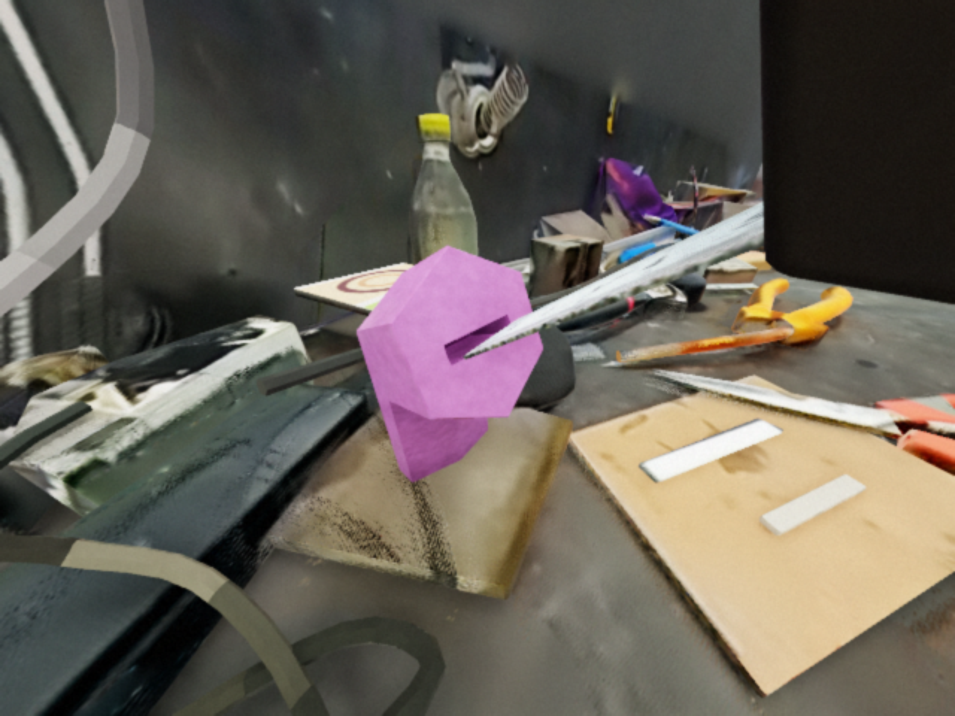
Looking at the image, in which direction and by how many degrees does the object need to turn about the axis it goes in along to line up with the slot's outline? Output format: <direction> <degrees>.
clockwise 6
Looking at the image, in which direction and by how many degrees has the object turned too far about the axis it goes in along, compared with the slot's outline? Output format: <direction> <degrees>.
counterclockwise 6
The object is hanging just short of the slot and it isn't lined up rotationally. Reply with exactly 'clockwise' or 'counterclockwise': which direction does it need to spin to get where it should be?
clockwise
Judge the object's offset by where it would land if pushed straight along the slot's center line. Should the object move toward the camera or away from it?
away
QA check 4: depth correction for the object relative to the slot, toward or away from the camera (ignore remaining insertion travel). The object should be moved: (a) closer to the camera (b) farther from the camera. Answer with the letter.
b
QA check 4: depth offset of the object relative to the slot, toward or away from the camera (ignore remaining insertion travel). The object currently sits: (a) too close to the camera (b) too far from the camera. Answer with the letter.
a
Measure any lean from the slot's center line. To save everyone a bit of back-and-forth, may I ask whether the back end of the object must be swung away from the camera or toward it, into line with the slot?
Away
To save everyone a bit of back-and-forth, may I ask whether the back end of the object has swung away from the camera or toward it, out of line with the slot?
Toward
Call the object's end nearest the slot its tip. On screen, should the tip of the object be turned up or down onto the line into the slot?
up
